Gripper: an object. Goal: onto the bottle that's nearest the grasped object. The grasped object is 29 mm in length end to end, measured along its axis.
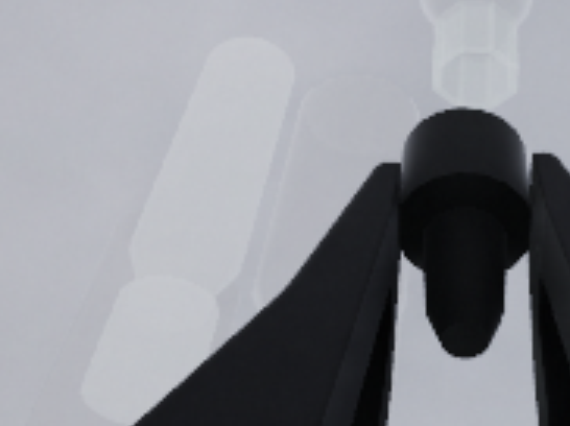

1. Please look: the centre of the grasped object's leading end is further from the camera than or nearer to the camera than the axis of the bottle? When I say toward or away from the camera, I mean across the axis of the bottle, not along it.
Further

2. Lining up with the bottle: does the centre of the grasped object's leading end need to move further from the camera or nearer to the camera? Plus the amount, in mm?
5.9 mm nearer
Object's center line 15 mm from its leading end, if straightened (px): (461, 254)

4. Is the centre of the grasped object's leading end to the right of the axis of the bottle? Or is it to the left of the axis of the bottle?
Left

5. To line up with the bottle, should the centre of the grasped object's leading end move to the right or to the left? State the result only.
Right
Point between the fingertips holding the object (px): (464, 197)
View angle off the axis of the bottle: 45.1°
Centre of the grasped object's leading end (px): (463, 159)
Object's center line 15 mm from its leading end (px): (463, 240)

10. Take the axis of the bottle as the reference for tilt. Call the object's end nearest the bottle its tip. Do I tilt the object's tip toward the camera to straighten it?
Yes.

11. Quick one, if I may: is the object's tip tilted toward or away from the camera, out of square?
Away
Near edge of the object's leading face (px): (464, 106)
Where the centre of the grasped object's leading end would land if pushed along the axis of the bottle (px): (465, 106)
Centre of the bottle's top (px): (474, 78)
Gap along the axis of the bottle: 10.1 mm
